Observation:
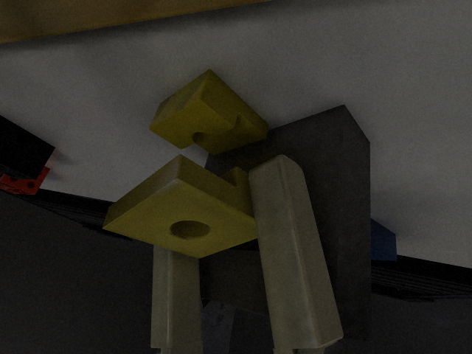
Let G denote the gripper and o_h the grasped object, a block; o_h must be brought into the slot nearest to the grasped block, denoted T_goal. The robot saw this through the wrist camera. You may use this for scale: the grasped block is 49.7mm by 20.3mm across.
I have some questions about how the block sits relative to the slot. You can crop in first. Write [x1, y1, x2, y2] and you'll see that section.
[90, 94, 350, 354]
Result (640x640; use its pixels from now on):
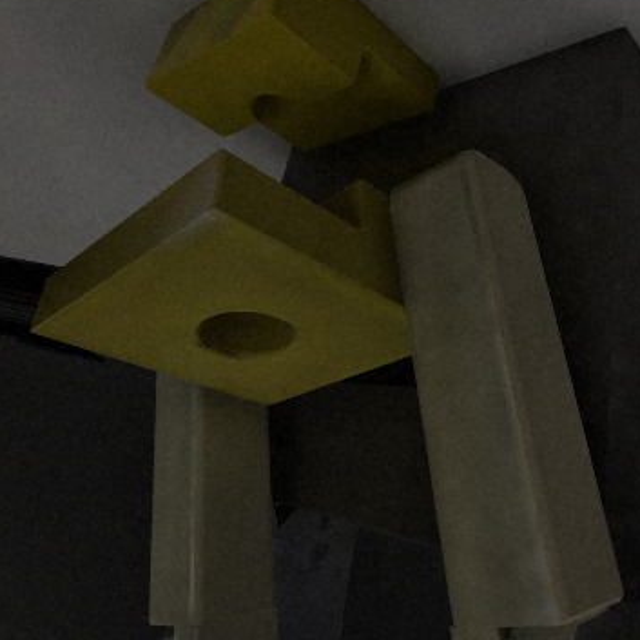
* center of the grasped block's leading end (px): (353, 327)
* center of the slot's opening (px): (398, 335)
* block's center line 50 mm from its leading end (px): (127, 223)
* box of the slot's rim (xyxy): [308, 280, 508, 393]
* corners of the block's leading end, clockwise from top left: (275, 319), (450, 237), (462, 338), (268, 407)
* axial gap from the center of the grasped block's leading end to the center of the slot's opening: 1.3 cm
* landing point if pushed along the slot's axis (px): (393, 346)
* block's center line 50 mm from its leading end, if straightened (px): (128, 221)
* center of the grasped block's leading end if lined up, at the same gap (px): (358, 315)
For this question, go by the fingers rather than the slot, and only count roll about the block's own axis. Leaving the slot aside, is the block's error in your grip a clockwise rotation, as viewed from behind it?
No
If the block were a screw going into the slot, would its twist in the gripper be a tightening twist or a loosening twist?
It would be a loosening twist of 2 degrees.
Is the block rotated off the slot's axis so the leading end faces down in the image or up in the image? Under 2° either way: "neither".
neither
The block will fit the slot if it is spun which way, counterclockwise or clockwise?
clockwise
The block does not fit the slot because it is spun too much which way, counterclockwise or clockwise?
counterclockwise
